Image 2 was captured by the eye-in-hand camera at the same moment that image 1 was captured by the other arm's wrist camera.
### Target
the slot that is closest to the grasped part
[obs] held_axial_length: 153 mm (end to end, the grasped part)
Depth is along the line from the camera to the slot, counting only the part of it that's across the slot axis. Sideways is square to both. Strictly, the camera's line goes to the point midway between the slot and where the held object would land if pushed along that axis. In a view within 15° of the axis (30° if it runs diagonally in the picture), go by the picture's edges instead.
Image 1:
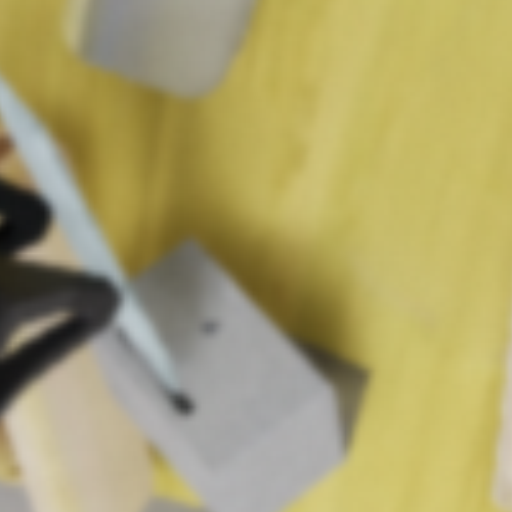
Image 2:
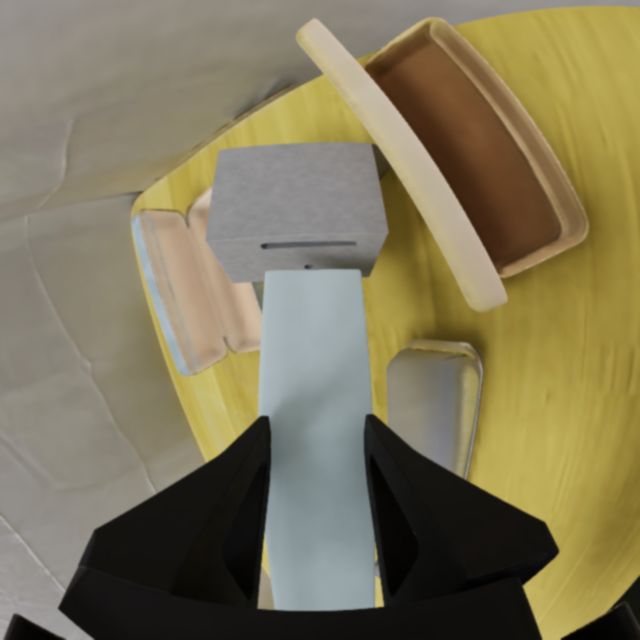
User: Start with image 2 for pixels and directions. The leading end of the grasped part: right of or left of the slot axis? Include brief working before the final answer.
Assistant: Leading end at (313, 270), slot at (309, 243)
Gap along the axis ≈ 13.3 mm
Pushed straight in, it lands at (312, 243)
Its miss has a component of 3.3 px right
Scale that way ≈ 2.22 px/mm
Offset = 3.3 / 2.22 = 1.5 mm
Answer: Right

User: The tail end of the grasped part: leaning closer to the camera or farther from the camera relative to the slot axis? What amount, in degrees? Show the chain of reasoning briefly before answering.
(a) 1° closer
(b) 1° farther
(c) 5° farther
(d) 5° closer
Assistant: If it were straight, the grasped part would be seen about 66° from end-on
It's seen about 61° from end-on
Its tail end leans 66 - 61 = 5° closer to the camera, so its leading end points farther from the camera
Answer: d

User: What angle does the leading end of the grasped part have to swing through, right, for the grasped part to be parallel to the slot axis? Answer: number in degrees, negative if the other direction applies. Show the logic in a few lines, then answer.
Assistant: Leading end at (313, 270)
50 mm back along its center line: (317, 386)
If it were straight, that would be at (319, 387)
The difference has a component of 2.7 px left
At about 2.57 px/mm, that's 2.7 / 2.57 = 1.1 mm
Its tail end leans asin(1.1 / 50) = 1° that way, so its leading end points right
Answer: -1
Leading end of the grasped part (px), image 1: (143, 348)
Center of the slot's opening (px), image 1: (152, 370)
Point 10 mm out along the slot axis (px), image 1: (147, 355)
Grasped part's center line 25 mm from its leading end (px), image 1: (124, 314)
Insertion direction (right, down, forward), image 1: [-0.08, 0.54, 0.84]
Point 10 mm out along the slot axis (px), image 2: (309, 263)
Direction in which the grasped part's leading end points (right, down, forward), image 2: [-0.03, -0.94, 0.35]
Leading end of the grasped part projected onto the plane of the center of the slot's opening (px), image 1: (150, 367)

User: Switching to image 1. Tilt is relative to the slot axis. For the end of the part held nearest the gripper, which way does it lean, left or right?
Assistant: left

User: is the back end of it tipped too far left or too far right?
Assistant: left
